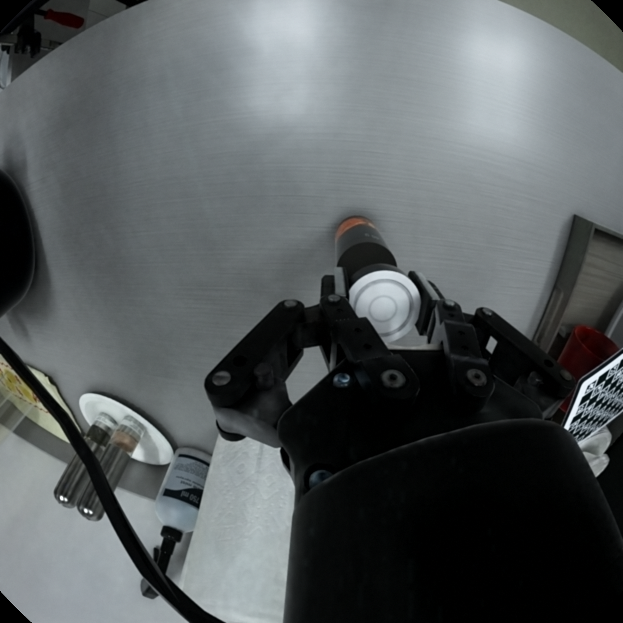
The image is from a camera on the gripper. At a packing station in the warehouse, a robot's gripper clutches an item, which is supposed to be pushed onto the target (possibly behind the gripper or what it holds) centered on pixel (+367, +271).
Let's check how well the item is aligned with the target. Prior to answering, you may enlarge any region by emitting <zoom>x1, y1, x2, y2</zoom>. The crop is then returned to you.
<zoom>310, 220, 450, 360</zoom>
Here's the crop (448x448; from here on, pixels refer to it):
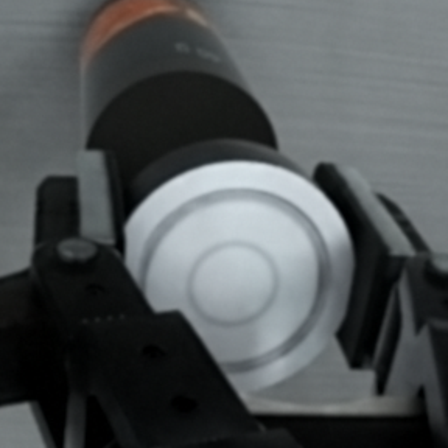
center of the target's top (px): (182, 165)
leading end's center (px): (220, 254)
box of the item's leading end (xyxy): [103, 140, 334, 357]
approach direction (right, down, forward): [0.07, -0.51, 0.86]
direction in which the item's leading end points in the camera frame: [0.05, -0.42, 0.90]
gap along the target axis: 3.49 cm
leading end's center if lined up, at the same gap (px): (203, 246)
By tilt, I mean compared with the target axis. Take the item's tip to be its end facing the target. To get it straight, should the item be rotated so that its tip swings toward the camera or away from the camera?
Toward the camera
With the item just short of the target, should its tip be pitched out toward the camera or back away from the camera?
Out toward the camera
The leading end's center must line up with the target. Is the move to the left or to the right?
left
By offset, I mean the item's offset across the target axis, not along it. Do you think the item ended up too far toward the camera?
No
